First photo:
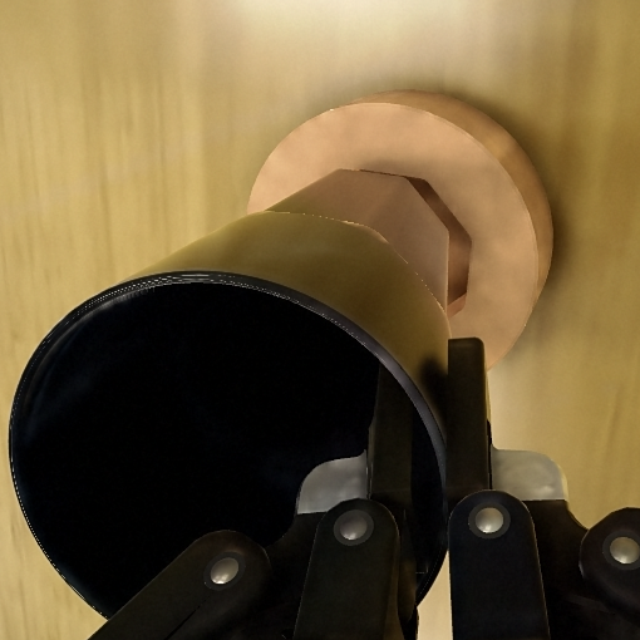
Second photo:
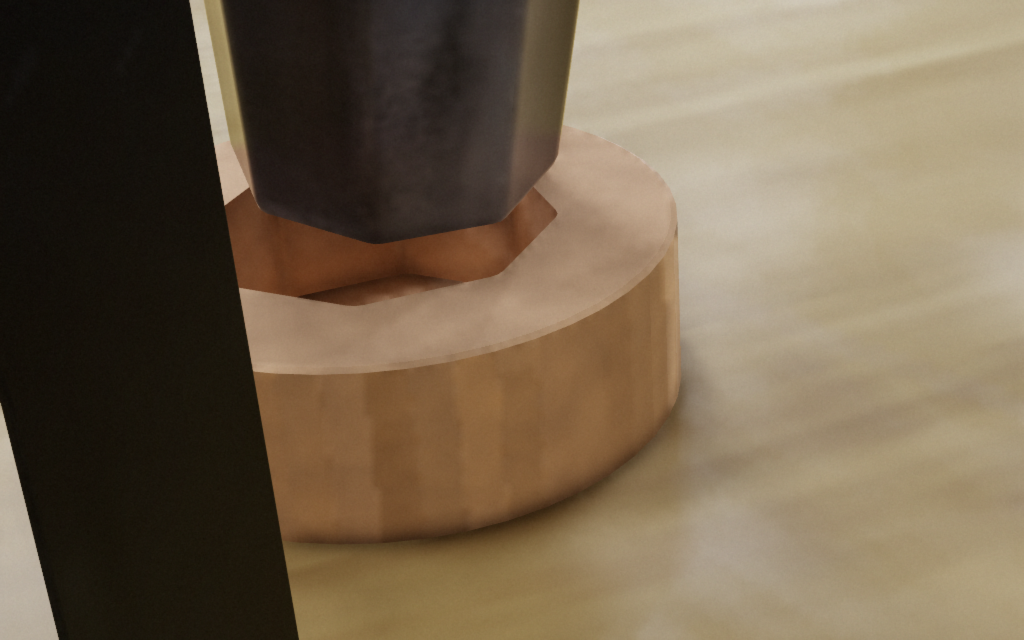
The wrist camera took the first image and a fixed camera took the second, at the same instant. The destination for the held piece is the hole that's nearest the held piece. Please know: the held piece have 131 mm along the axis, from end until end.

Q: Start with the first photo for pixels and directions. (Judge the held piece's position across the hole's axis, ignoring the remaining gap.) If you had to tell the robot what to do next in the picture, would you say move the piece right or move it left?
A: I'd say move it right.
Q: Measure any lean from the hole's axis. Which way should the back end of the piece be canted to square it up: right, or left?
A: It should be canted left.
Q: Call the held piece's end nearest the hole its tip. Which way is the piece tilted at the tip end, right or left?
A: Left
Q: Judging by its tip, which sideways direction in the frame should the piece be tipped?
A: Right
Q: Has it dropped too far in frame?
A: No
